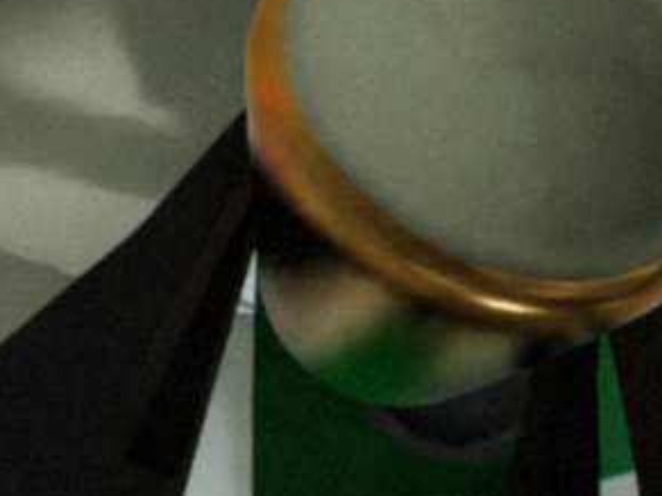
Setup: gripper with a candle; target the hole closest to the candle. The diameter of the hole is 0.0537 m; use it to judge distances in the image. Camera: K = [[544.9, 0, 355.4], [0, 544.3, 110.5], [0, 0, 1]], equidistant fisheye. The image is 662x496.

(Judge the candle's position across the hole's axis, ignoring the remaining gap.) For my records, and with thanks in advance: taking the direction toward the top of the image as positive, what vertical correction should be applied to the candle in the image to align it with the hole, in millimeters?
-8.4 mm
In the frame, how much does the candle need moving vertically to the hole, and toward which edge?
8.4 mm, toward the bottom edge
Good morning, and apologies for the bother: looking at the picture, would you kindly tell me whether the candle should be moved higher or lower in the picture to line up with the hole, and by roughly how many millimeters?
Lower, by 8.4 mm
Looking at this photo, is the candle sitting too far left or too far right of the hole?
It's sitting too far left.
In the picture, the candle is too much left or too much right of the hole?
Too much left
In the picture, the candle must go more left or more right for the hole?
More right
